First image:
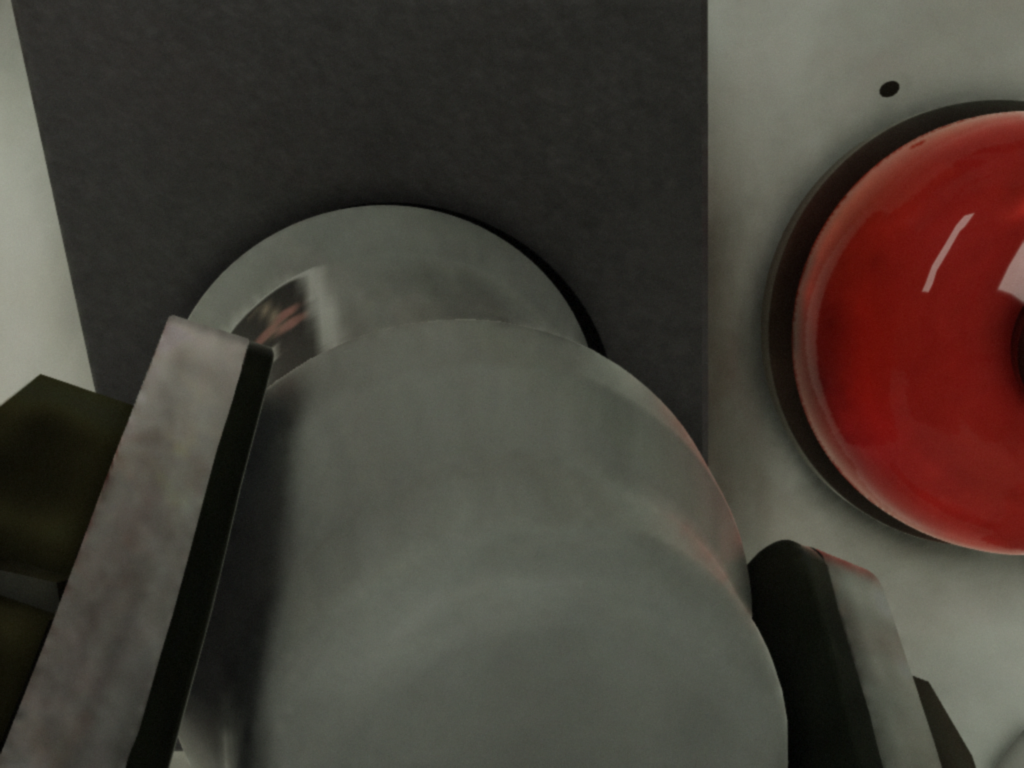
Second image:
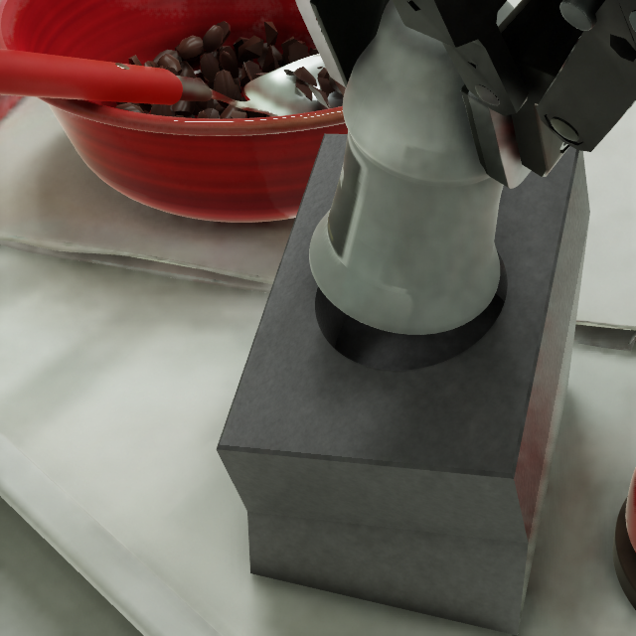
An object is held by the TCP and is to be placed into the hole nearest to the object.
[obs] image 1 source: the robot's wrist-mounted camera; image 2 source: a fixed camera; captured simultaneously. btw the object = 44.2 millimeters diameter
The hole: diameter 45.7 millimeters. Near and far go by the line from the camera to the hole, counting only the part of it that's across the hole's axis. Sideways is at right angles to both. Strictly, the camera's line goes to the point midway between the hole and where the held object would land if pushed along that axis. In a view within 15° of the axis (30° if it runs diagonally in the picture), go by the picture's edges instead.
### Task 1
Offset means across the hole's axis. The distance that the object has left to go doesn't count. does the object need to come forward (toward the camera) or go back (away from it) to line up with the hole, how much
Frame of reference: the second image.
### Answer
forward, 2 mm
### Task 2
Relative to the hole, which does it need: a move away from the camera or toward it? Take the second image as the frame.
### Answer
toward
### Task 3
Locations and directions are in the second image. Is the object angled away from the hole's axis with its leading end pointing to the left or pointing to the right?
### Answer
left
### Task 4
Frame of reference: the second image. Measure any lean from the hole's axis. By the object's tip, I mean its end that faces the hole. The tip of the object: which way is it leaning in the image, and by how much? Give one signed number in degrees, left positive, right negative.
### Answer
19°
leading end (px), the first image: (384, 420)
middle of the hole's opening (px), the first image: (403, 407)
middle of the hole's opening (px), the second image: (409, 291)
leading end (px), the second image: (403, 265)
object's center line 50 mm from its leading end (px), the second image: (439, 95)
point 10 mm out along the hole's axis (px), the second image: (402, 264)
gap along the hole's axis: 7 mm
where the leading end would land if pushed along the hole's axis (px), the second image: (409, 285)
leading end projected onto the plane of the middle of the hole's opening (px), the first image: (396, 391)
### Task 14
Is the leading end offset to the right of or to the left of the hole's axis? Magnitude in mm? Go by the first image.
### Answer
left, 1 mm
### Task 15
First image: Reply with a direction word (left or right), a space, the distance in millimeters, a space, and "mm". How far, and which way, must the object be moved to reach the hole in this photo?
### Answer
right 1 mm
